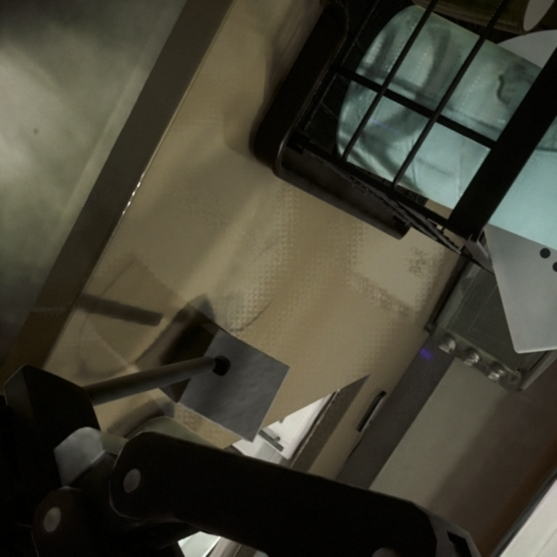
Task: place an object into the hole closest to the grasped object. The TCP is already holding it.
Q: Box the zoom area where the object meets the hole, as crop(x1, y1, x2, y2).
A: crop(170, 320, 270, 420)
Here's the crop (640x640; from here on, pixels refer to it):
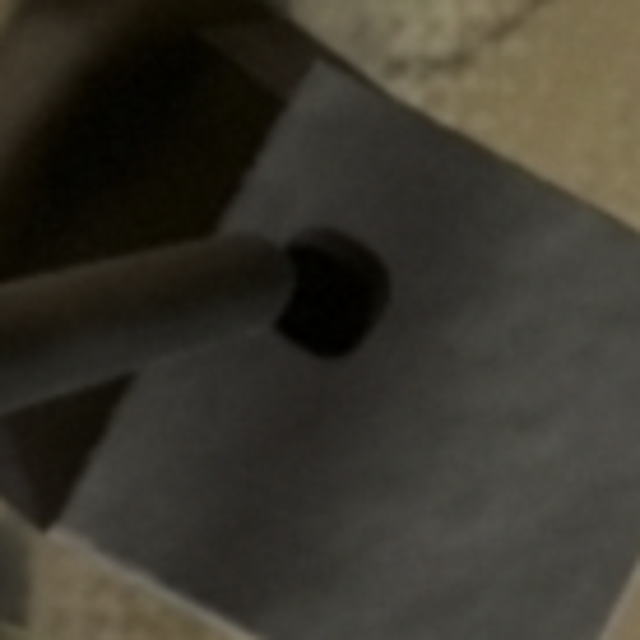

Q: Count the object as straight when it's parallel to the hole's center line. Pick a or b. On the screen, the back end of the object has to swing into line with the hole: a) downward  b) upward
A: b

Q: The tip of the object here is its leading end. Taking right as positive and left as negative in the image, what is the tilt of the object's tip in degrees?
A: 19°

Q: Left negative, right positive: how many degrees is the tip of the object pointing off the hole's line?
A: 19°

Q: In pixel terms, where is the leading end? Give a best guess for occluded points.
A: [253, 279]

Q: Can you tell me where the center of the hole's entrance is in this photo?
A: [326, 291]

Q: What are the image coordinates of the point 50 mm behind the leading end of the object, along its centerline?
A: [57, 333]

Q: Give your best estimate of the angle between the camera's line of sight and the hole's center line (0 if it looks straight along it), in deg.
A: 7°

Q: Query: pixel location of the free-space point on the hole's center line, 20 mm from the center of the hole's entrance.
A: [348, 270]

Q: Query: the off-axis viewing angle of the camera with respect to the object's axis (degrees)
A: 16°

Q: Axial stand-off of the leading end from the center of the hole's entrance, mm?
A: Can't tell exactly when looking along the axis: probably 0 to 20 mm. A look from the side would help.

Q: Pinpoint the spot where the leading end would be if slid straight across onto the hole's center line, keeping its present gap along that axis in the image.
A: [336, 281]

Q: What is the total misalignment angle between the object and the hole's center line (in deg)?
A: 22°
